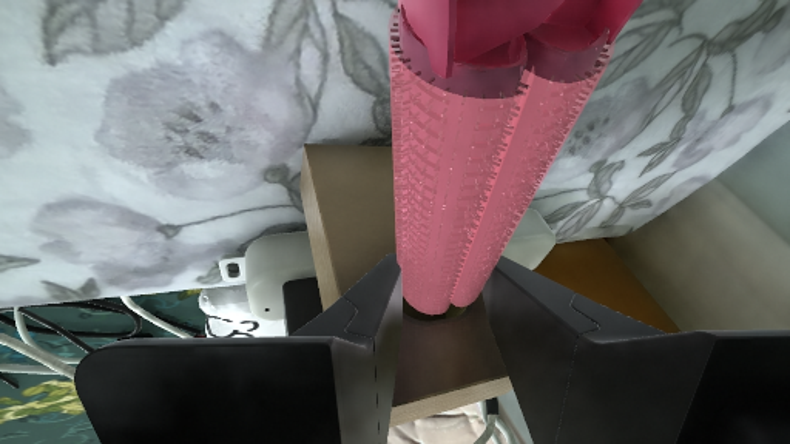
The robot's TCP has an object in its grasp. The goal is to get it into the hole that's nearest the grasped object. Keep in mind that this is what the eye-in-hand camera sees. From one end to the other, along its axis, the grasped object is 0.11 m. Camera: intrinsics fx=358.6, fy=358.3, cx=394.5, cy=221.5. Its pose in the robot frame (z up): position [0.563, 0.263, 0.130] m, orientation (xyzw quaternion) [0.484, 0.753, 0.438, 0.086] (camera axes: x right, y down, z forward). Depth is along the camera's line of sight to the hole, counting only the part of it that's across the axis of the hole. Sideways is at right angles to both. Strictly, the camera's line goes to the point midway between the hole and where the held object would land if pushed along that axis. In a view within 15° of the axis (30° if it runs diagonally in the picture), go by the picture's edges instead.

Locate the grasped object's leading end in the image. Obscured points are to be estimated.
(439, 276)

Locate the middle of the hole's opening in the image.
(428, 284)

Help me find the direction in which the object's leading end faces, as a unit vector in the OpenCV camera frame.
[0.02, 0.50, 0.86]

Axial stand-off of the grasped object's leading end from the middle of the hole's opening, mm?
6.0 mm

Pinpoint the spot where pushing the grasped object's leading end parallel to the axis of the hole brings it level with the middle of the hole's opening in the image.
(433, 286)

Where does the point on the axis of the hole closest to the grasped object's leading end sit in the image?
(434, 274)

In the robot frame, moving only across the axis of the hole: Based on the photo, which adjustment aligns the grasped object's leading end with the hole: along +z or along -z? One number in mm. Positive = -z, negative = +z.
0.9

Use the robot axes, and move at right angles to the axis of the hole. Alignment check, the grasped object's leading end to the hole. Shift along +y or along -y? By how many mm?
1.6 mm -y

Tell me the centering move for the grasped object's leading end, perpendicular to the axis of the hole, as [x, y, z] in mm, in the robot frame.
[0.5, -1.6, -0.9]

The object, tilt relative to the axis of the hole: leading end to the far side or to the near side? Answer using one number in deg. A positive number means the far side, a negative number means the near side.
19.9

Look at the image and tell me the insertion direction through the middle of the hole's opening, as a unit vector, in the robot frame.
[0.96, 0.29, 0.00]

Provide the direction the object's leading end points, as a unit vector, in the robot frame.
[0.80, 0.59, -0.14]

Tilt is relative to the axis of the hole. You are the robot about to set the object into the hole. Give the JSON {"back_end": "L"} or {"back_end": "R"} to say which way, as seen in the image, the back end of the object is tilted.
{"back_end": "L"}

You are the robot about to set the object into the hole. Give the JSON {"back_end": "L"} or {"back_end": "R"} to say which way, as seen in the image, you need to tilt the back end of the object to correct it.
{"back_end": "R"}

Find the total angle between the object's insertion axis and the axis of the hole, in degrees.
21.1
